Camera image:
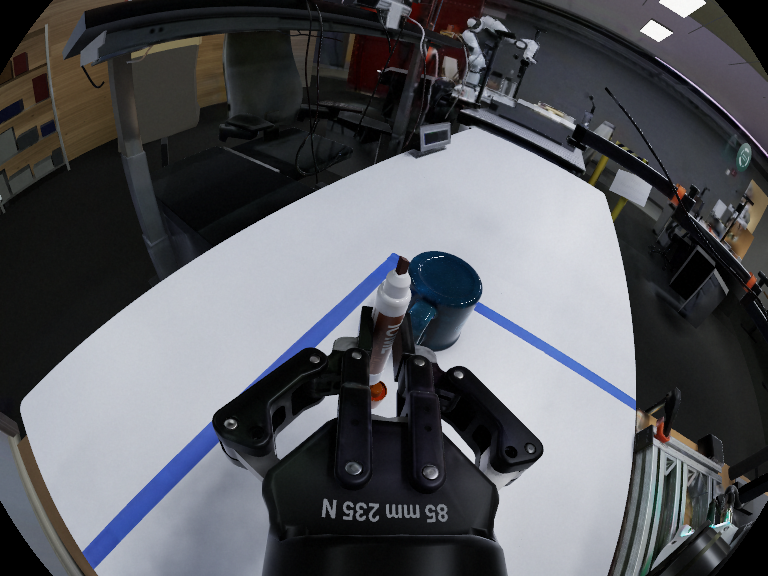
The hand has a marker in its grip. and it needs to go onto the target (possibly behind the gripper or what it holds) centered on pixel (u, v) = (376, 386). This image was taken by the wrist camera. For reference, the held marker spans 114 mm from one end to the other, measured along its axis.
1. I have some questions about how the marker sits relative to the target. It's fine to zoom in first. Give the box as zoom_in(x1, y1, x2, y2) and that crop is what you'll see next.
zoom_in(310, 320, 410, 420)
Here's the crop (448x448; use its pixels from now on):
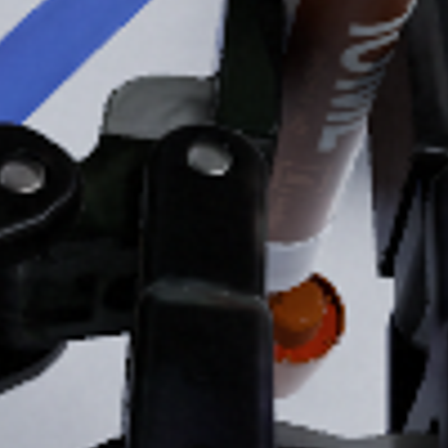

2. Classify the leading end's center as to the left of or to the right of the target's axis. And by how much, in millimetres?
left, 7.7 mm

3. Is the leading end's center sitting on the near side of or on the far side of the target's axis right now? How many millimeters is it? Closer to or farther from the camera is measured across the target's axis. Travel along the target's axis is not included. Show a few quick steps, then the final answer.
Leading end at [265, 244], target at [295, 299]
Gap along the axis ≈ 4.4 mm
Pushed straight on, it lands at [261, 256]
Its miss has a component of 30.5 px to the far side
Scale that way ≈ 5.31 px/mm
Offset = 30.5 / 5.31 = 5.7 mm
Final answer: far side, 5.7 mm

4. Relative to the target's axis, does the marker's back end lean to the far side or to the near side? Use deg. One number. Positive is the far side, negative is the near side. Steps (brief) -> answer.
Leading end at [265, 244]
50 mm back along its center line: [317, 76]
If it were straight, that would be at [316, 75]
The difference has a component of 0.2 px to the near side
At about 6.04 px/mm, that's 0.2 / 6.04 = 0.0 mm
Its back end leans asin(0.0 / 50) = 0° that way
Final answer: 0
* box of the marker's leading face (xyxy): [211, 196, 319, 293]
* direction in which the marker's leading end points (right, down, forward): [-0.18, 0.68, 0.71]
